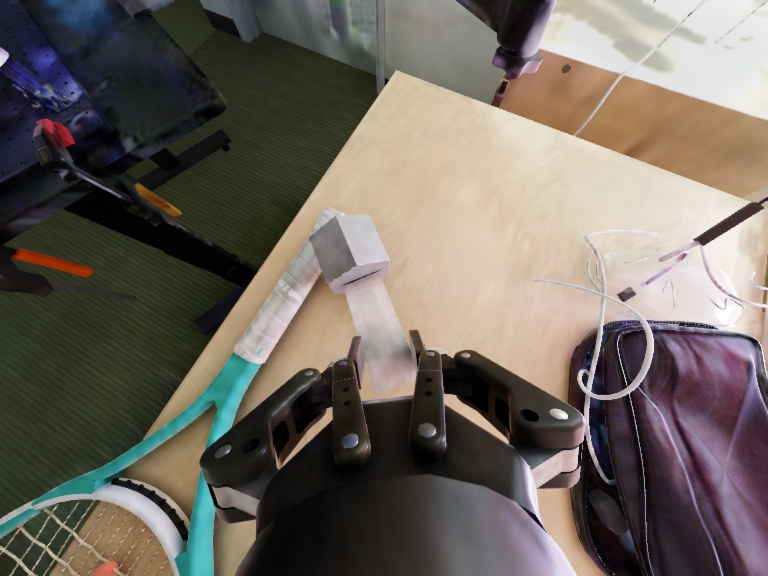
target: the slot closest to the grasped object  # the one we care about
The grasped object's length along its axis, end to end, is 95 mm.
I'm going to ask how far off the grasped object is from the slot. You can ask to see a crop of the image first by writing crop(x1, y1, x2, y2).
crop(280, 220, 480, 420)
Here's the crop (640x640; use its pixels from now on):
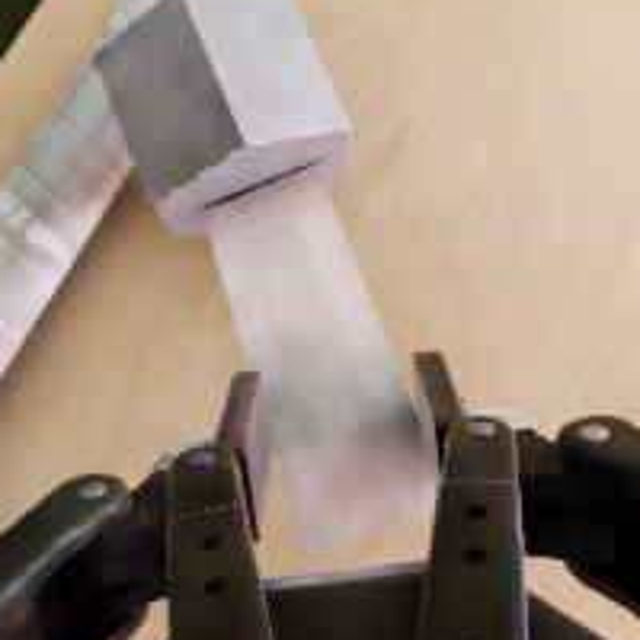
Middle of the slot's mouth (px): (258, 185)
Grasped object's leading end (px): (261, 193)
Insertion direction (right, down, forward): [-0.39, -0.89, 0.23]
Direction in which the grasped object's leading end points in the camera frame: [-0.33, -0.82, 0.47]
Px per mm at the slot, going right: 3.5
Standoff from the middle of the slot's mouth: 2.5 mm
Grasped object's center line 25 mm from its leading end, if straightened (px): (294, 271)
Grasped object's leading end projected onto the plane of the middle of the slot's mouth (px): (258, 185)
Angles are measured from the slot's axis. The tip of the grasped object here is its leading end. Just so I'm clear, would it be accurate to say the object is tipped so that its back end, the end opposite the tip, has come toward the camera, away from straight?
Yes
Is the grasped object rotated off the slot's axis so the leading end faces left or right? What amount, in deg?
2.8° right
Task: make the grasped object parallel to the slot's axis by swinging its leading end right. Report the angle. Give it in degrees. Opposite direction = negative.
-2.8
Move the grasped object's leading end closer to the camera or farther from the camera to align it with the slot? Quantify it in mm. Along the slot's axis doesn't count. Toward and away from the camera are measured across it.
Hard to tell from this view: probably between 4.0 mm closer and 9.0 mm farther. A closer look or another angle would help.
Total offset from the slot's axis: 0.1 mm
